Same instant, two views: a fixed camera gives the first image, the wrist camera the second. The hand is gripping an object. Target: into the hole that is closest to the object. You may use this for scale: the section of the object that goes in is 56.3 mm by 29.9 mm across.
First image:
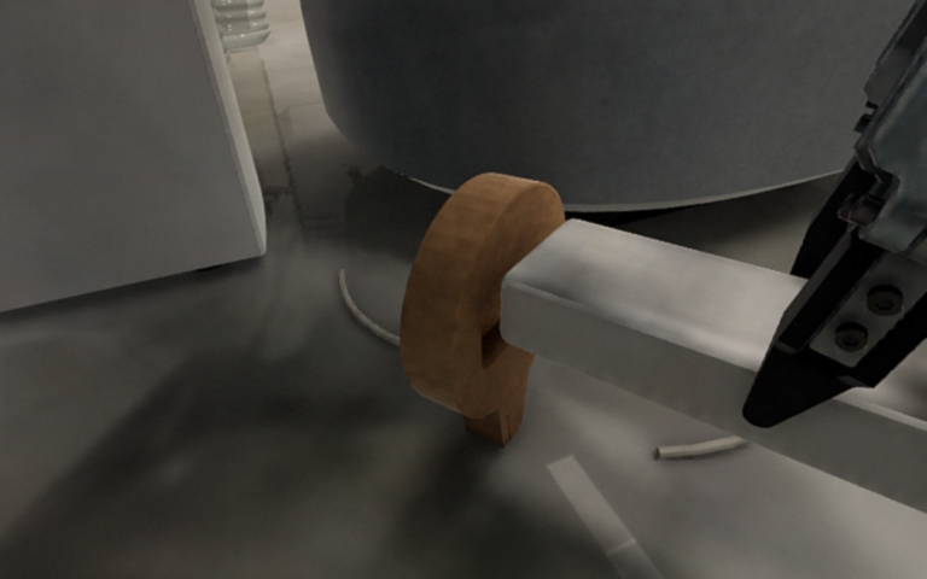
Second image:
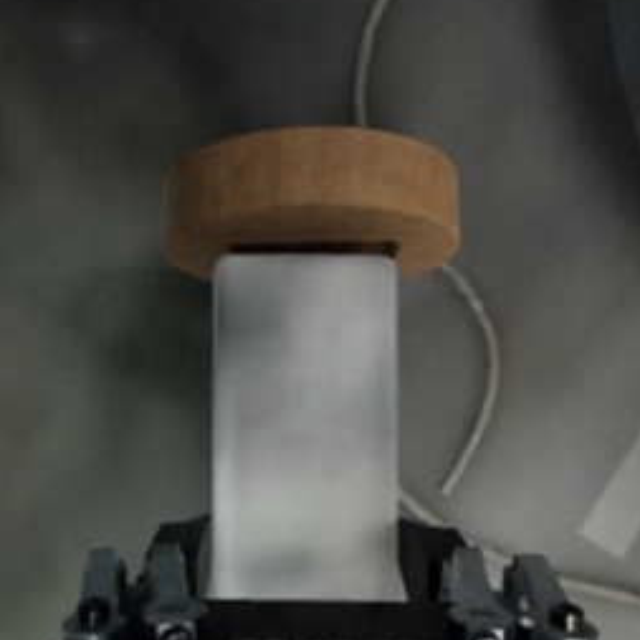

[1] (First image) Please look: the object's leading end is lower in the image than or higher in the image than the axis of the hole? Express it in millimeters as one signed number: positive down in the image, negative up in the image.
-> -13

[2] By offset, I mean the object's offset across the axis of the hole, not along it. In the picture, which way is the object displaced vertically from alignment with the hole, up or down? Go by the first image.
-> Up

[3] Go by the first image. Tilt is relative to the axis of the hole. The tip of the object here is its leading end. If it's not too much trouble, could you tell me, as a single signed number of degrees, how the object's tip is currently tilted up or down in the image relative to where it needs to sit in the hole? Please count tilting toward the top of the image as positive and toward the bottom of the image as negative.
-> +2°

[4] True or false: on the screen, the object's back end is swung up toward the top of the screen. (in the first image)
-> False

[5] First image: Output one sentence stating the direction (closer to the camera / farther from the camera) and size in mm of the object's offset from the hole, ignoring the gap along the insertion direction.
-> The object is 13 mm closer to the camera.

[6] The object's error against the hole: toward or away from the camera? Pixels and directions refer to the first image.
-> Toward
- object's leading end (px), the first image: (533, 274)
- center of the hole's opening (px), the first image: (517, 303)
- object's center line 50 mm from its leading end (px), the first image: (666, 317)
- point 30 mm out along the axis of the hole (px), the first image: (587, 326)
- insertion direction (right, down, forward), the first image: [-0.84, -0.28, 0.46]
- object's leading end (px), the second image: (304, 263)
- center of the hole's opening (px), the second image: (310, 256)
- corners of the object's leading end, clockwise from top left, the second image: (217, 251), (395, 252), (382, 274), (223, 273)
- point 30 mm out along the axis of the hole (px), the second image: (312, 343)
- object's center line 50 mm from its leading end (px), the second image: (304, 421)
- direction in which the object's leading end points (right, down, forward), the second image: [0.01, -1.00, 0.03]
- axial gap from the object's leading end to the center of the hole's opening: 7 mm
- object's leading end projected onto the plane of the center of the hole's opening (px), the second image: (304, 240)
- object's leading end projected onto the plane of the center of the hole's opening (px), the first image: (515, 269)

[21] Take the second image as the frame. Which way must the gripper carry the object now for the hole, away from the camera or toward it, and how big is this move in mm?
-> Away from the camera, 18 mm.

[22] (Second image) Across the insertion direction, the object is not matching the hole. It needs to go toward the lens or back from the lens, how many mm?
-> Back from the lens, 18 mm.

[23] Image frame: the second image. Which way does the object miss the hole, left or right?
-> left

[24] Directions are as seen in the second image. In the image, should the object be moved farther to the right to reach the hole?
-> Yes
